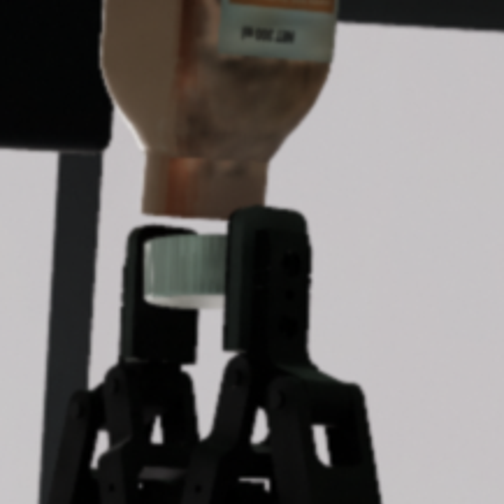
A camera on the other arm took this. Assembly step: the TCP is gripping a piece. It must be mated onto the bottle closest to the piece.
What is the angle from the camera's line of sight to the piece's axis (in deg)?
82.5°
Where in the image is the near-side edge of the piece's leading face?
[220, 233]
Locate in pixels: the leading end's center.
[219, 243]
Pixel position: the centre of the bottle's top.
[201, 217]
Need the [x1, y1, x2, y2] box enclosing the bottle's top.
[139, 213, 263, 221]
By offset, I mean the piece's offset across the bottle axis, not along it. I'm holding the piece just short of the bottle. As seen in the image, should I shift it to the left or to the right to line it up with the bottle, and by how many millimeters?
To the left, 5.6 mm
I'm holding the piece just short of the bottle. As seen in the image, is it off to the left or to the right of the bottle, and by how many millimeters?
To the right, 5.6 mm
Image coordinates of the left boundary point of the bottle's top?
[138, 213]
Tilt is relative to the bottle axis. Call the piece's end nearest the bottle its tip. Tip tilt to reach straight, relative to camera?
9.9° toward the camera.
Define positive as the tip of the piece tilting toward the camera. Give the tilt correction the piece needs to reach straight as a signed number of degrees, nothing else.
9.9
